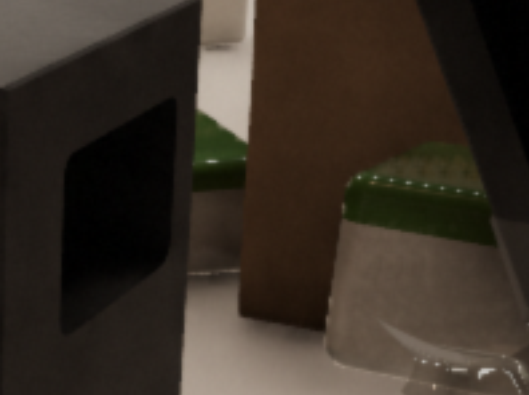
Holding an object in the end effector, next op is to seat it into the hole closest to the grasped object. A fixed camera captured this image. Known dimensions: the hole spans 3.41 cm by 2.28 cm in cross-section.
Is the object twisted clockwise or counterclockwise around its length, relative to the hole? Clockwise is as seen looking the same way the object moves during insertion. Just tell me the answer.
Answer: clockwise

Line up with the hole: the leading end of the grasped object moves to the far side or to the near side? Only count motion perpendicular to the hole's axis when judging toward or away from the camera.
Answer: far side

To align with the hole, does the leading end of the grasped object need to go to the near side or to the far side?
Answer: far side

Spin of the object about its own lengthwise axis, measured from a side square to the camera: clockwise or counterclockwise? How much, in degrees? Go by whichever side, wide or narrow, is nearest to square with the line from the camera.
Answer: counterclockwise, 12 deg
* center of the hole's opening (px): (121, 212)
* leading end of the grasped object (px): (368, 245)
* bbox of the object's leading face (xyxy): [315, 138, 417, 363]
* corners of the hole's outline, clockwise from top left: (64, 157), (178, 92), (169, 260), (59, 342)
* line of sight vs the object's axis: 76 deg
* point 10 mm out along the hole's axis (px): (196, 225)
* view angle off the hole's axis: 68 deg
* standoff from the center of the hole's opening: 32 mm
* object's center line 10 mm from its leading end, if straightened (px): (455, 259)
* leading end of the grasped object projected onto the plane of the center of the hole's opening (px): (116, 204)
